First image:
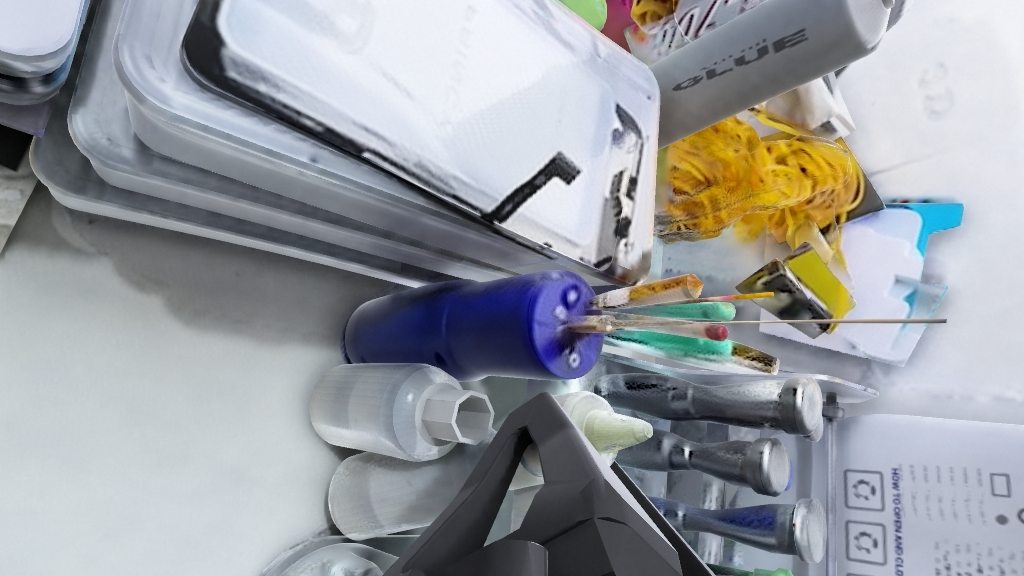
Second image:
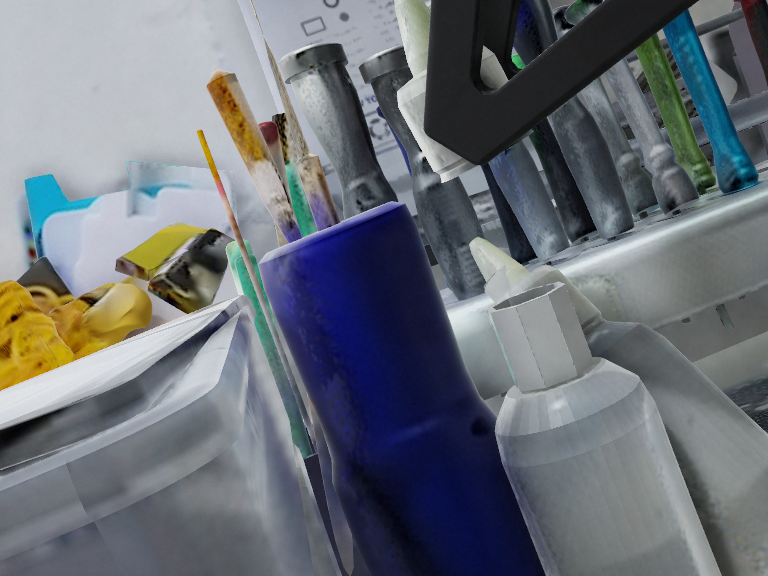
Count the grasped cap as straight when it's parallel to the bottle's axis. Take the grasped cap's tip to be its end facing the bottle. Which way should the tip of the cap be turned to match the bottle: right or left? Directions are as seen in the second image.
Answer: Left

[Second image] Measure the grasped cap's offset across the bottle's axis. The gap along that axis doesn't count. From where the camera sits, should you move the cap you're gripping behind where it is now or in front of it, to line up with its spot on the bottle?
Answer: In front

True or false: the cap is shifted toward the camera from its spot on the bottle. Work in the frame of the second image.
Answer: False

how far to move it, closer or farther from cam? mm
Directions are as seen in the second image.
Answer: closer, 3 mm

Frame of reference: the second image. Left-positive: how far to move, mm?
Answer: 3 mm

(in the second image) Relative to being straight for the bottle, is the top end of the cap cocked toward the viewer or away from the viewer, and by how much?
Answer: Toward the viewer, 4°
